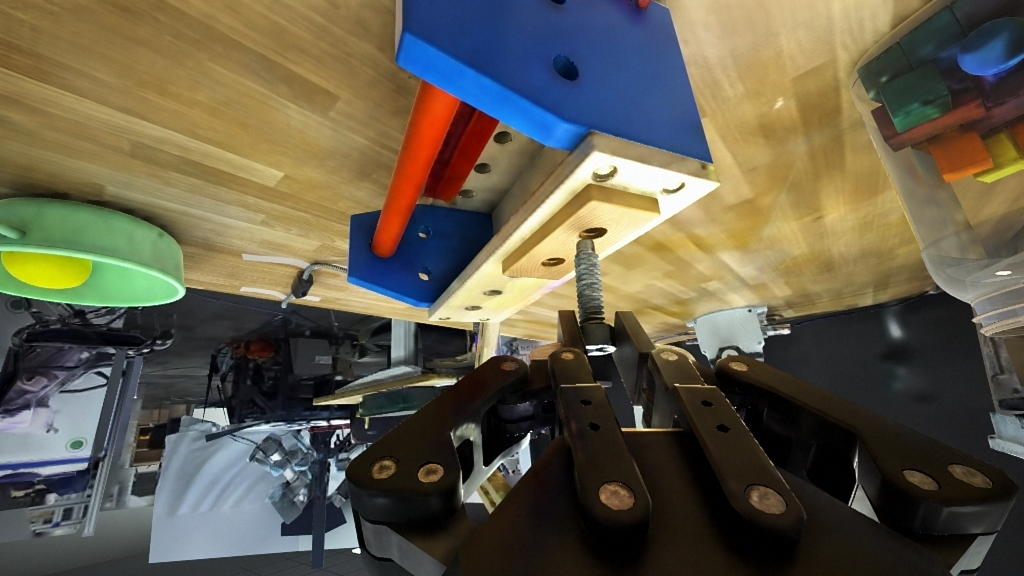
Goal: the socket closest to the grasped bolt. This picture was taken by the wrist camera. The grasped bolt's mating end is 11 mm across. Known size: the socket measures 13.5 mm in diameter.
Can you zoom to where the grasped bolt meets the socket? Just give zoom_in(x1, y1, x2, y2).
zoom_in(510, 190, 650, 330)
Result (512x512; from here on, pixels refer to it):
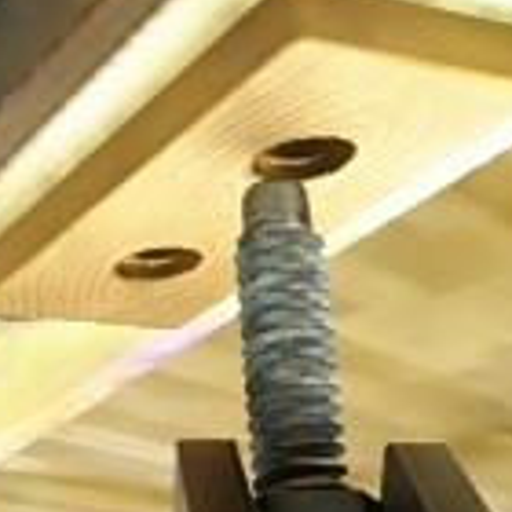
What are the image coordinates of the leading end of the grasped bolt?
(274, 190)
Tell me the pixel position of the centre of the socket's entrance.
(304, 160)
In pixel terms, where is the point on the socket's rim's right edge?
(357, 151)
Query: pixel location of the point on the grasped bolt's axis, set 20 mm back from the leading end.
(287, 337)
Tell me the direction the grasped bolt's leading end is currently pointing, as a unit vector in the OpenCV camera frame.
[-0.02, -0.93, 0.36]
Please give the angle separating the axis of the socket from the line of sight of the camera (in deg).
65.5
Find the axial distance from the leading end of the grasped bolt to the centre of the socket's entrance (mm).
6
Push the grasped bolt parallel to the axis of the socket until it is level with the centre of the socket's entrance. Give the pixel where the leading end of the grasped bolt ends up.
(267, 149)
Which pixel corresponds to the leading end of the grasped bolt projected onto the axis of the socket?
(311, 201)
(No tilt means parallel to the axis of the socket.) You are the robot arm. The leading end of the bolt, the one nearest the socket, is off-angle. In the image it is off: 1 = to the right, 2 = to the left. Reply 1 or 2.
1
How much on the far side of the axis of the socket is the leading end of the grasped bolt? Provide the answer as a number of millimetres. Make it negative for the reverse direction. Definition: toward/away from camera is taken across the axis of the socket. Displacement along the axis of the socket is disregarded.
-6
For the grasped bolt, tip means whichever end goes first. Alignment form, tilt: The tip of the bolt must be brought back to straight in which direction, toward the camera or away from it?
The tip must be brought back 3.3° toward the camera.
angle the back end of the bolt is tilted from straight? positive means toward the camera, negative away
+3.3°
